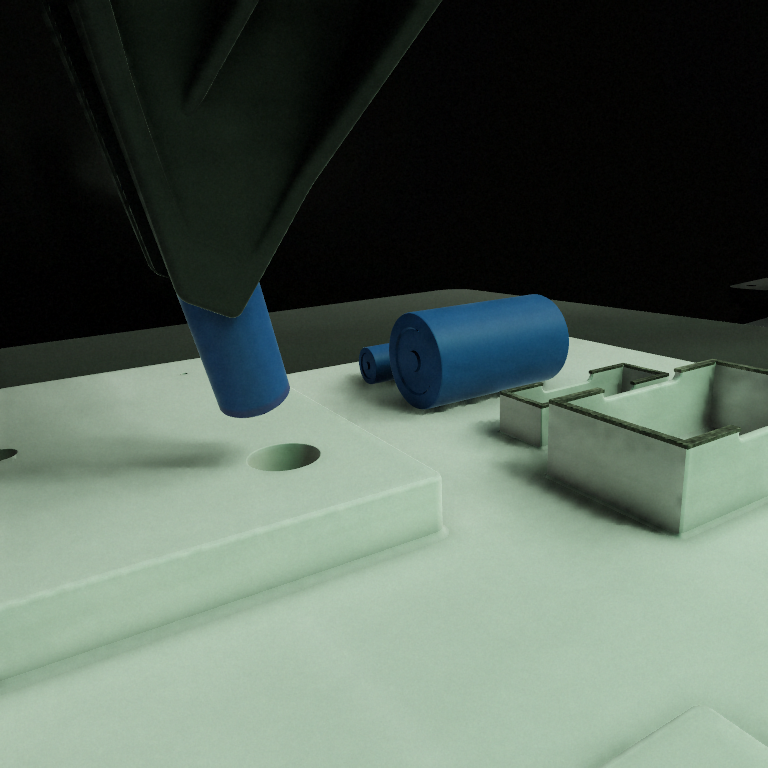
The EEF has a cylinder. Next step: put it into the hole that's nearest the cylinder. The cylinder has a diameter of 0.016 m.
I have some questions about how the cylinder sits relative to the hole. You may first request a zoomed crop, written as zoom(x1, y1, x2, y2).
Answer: zoom(120, 230, 420, 530)
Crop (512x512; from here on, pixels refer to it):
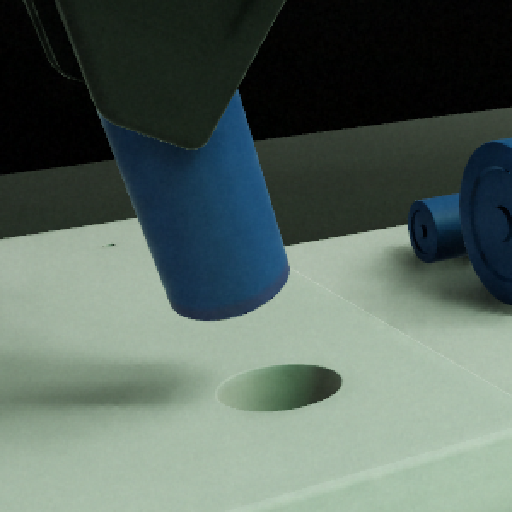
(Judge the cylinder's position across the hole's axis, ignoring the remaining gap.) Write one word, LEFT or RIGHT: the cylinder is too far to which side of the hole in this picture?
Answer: LEFT
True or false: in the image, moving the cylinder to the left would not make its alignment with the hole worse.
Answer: False
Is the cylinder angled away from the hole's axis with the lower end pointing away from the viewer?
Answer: yes
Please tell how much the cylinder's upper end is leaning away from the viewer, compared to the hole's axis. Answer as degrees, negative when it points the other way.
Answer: -17
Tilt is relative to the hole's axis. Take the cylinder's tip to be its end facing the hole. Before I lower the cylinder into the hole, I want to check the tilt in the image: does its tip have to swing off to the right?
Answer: No
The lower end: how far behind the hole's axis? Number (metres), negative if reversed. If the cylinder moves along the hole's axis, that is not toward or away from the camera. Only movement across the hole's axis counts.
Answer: -0.003
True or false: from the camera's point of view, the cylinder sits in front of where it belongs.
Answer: True
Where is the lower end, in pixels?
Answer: (230, 285)
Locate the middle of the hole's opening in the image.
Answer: (279, 385)
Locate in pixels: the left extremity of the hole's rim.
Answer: (216, 393)
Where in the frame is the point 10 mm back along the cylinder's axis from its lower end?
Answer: (208, 220)
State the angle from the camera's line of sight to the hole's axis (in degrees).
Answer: 69
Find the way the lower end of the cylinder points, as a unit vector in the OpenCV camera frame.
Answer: [0.16, 0.81, 0.56]
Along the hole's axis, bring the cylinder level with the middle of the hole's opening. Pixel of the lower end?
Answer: (242, 398)
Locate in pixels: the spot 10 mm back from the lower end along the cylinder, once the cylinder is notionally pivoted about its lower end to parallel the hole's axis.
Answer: (222, 209)
